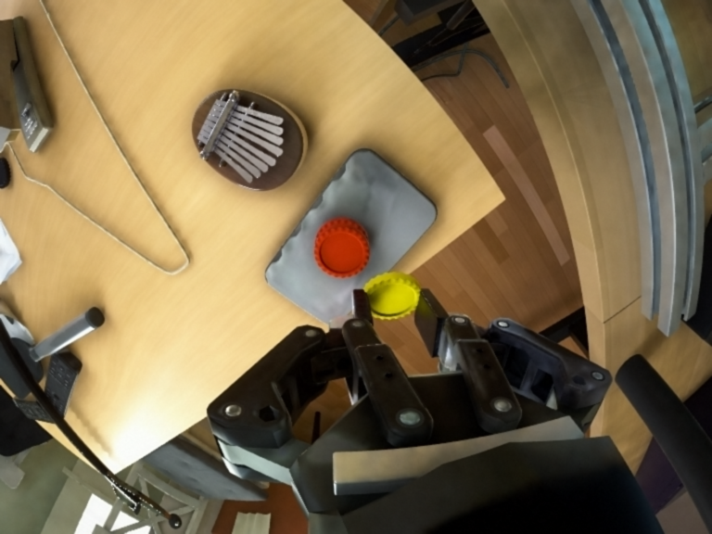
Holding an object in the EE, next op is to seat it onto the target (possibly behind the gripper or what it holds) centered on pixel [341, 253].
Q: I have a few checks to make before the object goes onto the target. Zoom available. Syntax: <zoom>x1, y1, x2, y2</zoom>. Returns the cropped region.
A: <zoom>270, 200, 480, 410</zoom>
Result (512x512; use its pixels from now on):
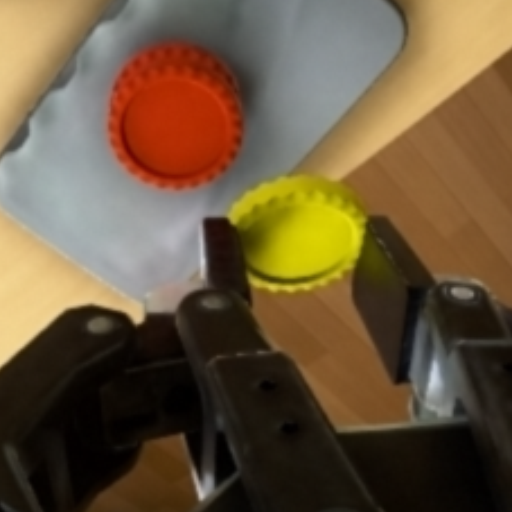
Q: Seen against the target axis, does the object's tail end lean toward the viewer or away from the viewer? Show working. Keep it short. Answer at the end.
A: If it were straight, the object would be seen about 32° from end-on
It's seen about 48° from end-on
Its tail end leans 48 - 32 = 16° away from the viewer, so its leading end points toward the viewer
=> away
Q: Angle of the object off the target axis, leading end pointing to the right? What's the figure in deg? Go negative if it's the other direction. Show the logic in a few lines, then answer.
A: Leading end at (294, 226)
10 mm back along its center line: (301, 260)
If it were straight, that would be at (299, 251)
The difference has a component of 2.1 px to the right
At about 4.72 px/mm, that's 2.1 / 4.72 = 0.4 mm
Its tail end leans asin(0.4 / 10) = 2° that way, so its leading end points to the left
=> -2
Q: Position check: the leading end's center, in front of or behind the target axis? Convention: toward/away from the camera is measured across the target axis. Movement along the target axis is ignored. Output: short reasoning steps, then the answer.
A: Leading end at (294, 226), target at (175, 130)
Gap along the axis ≈ 19.9 mm
Pushed straight on, it lands at (287, 184)
Its miss has a component of 59.0 px away from the viewer
Scale that way ≈ 3.78 px/mm
Offset = 59.0 / 3.78 = 15.6 mm
=> behind
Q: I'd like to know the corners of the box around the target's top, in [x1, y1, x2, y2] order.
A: [108, 66, 242, 190]
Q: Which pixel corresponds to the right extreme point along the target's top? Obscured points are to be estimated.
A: (243, 127)
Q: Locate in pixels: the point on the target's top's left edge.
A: (107, 134)
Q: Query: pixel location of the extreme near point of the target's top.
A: (169, 65)
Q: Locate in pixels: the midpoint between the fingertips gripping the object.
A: (293, 252)
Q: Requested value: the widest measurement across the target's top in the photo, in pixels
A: 136 px
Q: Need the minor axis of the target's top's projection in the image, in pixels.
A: 123 px
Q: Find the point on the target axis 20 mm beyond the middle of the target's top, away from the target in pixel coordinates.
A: (170, 169)
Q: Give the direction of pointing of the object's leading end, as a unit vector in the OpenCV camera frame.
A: [-0.06, -0.67, 0.74]
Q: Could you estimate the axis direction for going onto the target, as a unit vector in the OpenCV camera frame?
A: [0.00, -0.44, 0.90]
